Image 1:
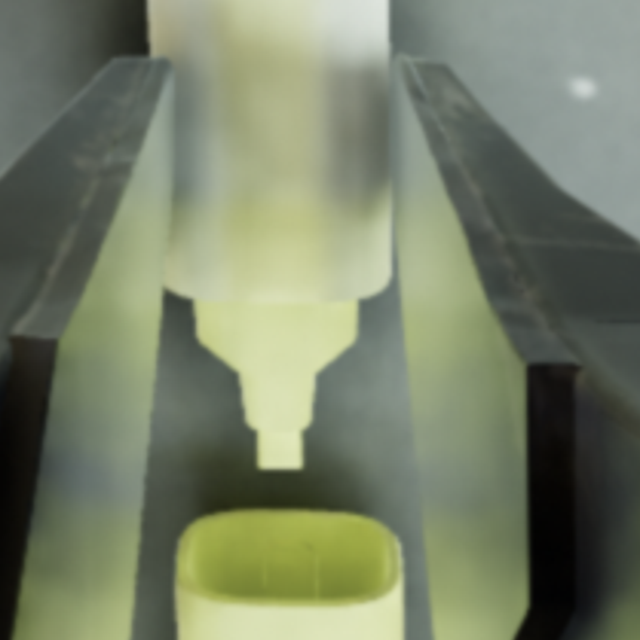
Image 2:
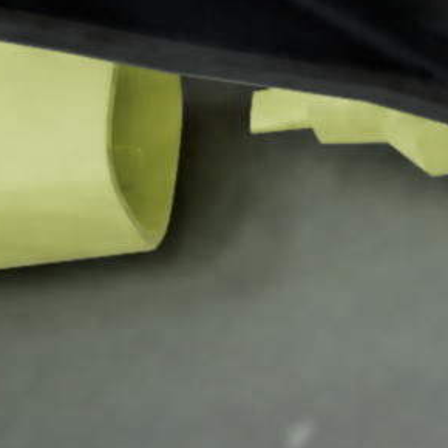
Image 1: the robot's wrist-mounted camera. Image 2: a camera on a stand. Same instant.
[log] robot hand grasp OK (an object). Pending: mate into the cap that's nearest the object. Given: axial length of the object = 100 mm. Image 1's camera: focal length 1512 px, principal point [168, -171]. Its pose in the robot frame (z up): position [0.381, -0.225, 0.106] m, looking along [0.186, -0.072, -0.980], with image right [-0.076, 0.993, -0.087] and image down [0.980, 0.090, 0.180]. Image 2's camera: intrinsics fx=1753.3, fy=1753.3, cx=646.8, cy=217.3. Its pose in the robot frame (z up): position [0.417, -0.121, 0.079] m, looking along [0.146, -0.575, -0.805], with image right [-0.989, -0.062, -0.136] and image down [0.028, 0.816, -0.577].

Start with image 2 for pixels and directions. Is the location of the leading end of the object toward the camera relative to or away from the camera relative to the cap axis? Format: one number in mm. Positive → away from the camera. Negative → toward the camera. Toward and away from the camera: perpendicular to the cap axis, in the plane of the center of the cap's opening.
1.6
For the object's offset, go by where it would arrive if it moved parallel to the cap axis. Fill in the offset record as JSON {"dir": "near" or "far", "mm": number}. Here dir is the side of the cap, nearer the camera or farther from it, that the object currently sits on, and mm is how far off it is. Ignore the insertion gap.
{"dir": "far", "mm": 1.6}
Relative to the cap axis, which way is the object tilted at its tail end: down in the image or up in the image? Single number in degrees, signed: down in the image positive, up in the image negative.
0
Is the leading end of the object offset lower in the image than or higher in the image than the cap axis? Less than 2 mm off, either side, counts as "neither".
neither
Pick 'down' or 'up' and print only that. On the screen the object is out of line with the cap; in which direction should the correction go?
up
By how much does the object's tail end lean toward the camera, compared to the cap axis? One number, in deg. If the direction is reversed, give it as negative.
1
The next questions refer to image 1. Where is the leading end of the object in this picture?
[279, 466]
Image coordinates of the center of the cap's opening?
[287, 556]
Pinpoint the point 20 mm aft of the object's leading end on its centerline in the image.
[275, 292]
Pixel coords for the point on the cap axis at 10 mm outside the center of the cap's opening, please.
[284, 470]
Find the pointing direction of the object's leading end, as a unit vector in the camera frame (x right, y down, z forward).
[0.04, 0.98, 0.20]
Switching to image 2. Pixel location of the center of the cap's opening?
[146, 119]
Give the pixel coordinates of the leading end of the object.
[253, 112]
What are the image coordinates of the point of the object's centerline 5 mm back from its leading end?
[306, 105]
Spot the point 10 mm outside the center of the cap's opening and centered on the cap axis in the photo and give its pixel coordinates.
[253, 105]
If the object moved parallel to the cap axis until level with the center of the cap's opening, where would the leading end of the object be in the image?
[153, 125]
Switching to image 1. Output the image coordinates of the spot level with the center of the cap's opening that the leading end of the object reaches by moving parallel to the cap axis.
[282, 546]
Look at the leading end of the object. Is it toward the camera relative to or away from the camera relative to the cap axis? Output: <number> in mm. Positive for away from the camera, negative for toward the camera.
1.7
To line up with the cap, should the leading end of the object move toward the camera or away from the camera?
Toward
